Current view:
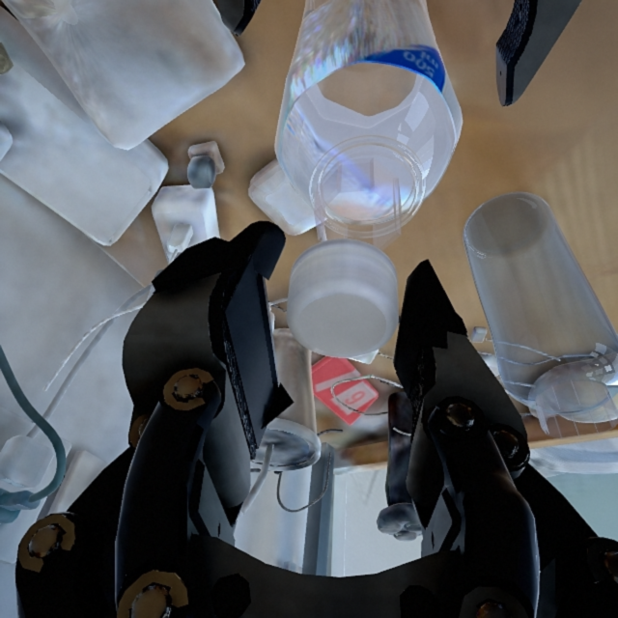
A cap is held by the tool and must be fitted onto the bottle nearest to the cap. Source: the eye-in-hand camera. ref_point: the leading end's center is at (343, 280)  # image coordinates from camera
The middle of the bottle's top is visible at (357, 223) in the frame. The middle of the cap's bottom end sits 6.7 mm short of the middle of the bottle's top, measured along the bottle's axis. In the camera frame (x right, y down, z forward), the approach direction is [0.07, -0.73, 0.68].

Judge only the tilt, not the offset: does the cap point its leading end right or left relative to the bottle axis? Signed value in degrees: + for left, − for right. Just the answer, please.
0.2
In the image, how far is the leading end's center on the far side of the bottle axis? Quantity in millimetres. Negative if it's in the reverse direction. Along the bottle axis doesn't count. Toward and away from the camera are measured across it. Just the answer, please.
14
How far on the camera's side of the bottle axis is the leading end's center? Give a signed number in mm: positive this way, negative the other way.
-14
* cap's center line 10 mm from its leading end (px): (342, 305)
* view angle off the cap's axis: 42.6 degrees
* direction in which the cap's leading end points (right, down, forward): [0.07, -0.72, 0.69]
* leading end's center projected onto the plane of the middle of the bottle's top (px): (343, 264)
